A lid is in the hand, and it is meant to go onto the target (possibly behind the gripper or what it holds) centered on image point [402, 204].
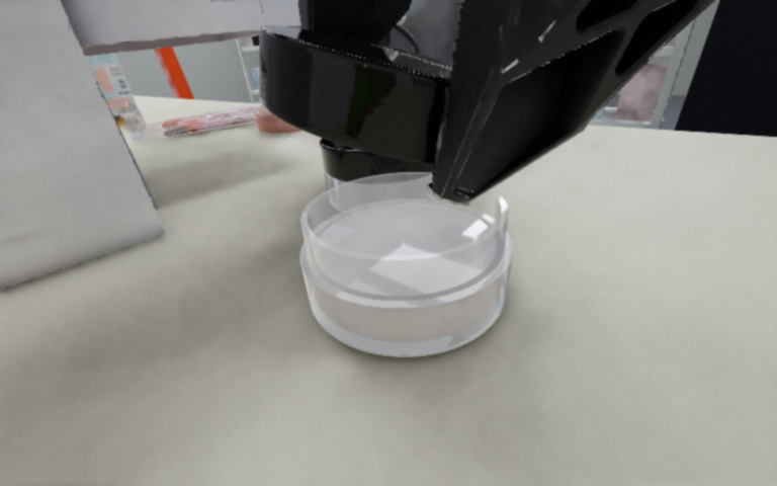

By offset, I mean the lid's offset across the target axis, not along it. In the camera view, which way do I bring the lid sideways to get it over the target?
To the right
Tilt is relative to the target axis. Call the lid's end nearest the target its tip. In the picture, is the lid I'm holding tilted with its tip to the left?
Yes
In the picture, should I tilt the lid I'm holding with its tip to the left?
No
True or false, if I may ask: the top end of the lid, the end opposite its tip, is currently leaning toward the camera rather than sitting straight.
True
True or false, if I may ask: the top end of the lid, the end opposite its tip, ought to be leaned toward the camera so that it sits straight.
False
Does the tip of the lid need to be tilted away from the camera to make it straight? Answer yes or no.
no
